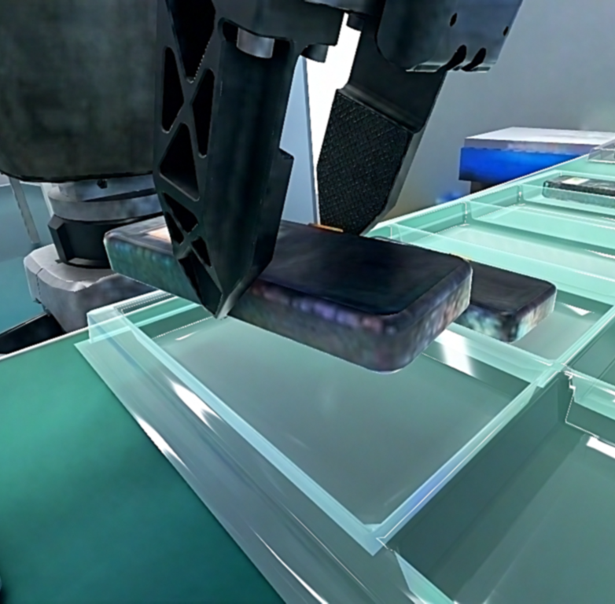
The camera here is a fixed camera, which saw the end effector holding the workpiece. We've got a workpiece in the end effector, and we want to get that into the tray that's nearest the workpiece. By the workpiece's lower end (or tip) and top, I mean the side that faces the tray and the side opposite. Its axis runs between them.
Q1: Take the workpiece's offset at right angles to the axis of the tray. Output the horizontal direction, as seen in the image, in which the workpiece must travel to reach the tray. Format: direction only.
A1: right
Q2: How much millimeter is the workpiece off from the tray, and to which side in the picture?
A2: 8.7 mm to the left
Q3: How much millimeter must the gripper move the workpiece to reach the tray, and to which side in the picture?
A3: 8.7 mm to the right
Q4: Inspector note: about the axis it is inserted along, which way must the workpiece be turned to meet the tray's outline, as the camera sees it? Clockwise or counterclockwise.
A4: clockwise
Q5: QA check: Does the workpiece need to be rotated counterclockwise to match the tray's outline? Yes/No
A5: No
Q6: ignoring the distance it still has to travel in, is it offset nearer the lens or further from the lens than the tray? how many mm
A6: nearer the lens, 12.3 mm
